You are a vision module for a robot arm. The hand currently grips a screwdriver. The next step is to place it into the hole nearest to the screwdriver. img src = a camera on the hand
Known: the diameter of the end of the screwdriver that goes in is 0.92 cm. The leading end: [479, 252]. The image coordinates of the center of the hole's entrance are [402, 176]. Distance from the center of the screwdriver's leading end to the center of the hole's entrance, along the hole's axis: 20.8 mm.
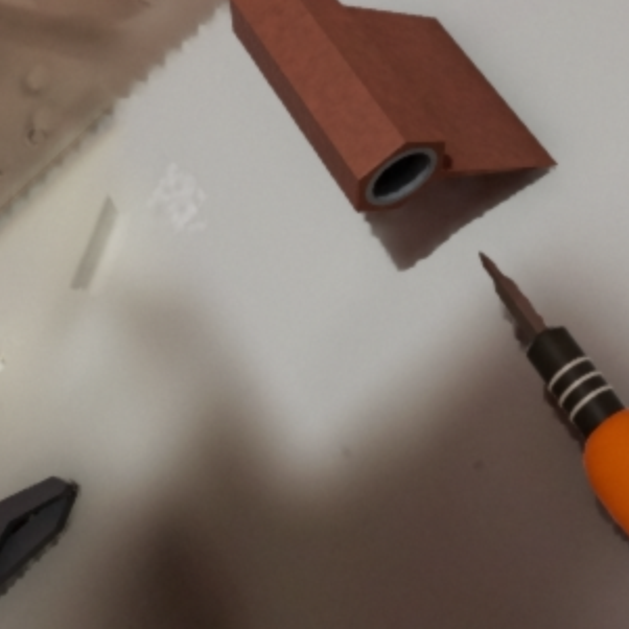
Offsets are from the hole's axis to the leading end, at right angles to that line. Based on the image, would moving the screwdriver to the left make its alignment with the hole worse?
No
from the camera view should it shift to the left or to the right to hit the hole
to the left
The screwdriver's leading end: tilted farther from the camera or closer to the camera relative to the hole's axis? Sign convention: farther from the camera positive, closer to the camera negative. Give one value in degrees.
5
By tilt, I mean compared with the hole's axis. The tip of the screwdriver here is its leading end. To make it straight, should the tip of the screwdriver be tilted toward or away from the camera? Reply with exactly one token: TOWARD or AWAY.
TOWARD
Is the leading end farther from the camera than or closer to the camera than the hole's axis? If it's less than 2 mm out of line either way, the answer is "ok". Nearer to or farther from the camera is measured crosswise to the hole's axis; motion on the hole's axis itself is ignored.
Farther
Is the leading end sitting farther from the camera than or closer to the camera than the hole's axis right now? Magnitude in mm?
5.1 mm farther
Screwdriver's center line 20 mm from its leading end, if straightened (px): [539, 333]
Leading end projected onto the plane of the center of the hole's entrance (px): [423, 176]
